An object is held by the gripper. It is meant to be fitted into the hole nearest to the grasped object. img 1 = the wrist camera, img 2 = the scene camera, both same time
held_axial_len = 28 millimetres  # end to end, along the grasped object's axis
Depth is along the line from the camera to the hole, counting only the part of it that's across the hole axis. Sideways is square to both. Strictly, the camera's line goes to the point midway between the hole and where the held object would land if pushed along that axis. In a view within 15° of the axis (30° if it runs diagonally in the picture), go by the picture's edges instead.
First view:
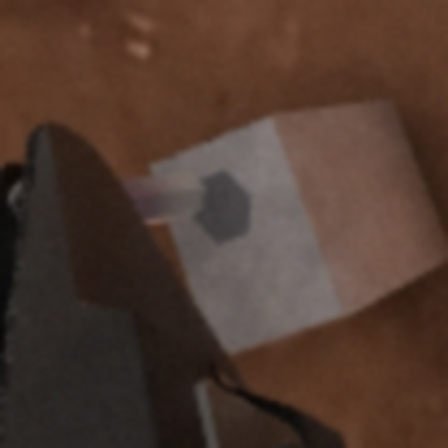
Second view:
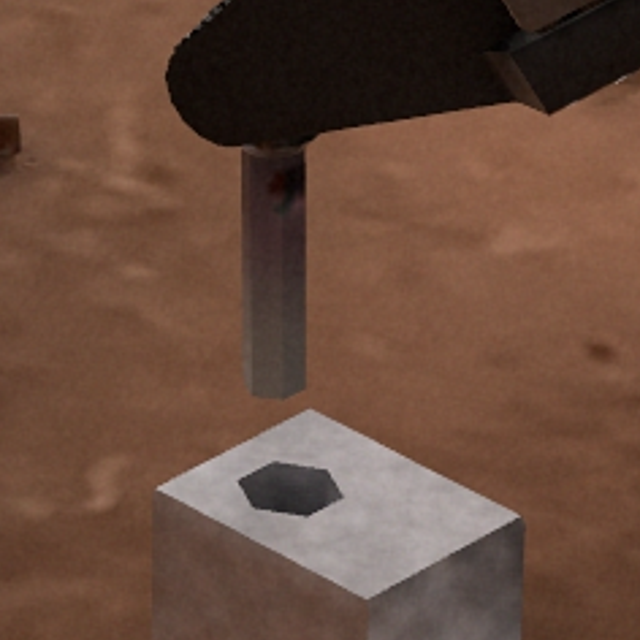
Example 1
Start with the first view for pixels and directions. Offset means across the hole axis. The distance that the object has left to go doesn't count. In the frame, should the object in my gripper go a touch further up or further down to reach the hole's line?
down
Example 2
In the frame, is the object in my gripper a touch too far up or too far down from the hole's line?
up
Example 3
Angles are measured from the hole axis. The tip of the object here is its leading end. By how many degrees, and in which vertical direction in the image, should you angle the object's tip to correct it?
2° up
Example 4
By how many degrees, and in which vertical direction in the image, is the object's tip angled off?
2° down
